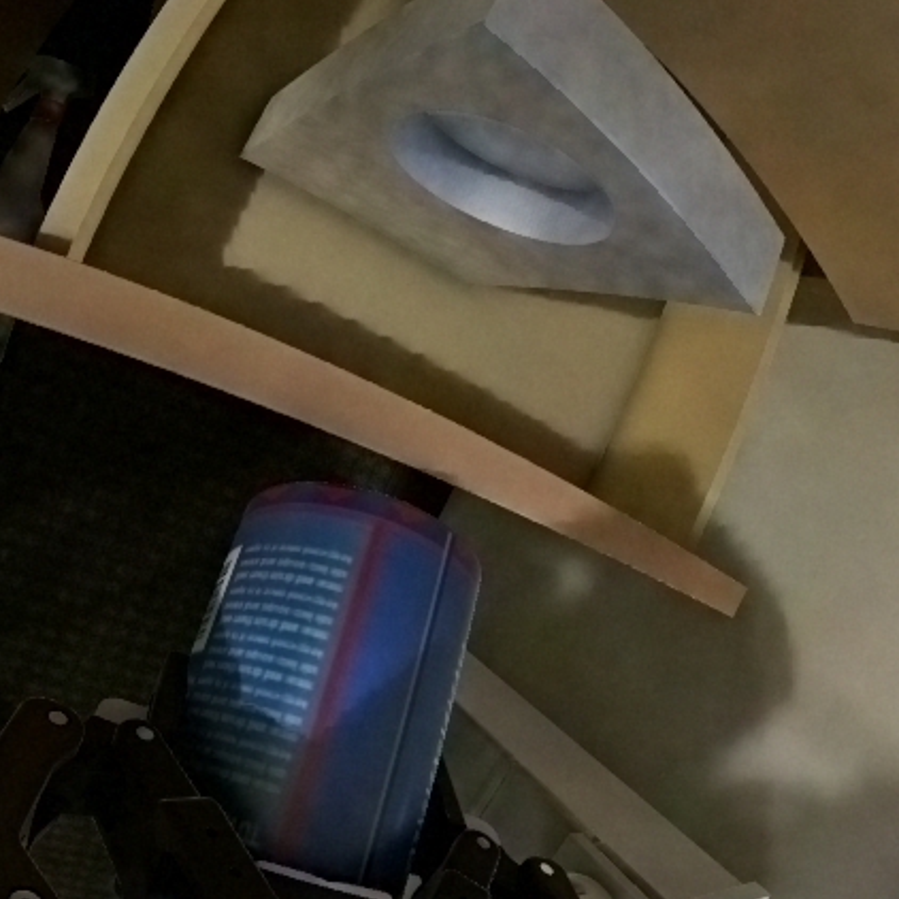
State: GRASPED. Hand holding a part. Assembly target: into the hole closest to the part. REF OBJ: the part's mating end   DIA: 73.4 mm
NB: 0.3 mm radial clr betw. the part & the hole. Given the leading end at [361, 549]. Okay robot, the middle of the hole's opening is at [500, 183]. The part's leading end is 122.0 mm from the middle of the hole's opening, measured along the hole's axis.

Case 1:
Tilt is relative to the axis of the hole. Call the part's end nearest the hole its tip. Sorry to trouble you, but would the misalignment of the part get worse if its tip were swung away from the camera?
Yes
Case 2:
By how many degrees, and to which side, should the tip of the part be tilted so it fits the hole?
5° to the right
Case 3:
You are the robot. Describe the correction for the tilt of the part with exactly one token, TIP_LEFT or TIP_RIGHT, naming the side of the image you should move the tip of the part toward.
TIP_RIGHT
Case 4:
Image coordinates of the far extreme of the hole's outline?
[484, 221]
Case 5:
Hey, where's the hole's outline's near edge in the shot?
[522, 130]
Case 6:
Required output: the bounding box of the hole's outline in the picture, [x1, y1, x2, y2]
[388, 111, 615, 244]
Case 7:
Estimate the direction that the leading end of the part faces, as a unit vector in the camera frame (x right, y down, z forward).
[0.26, -0.89, 0.38]
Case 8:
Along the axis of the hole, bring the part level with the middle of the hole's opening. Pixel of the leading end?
[519, 192]
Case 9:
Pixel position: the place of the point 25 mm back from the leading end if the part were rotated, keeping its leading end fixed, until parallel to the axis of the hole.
[330, 622]
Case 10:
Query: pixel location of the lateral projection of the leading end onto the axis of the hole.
[341, 541]
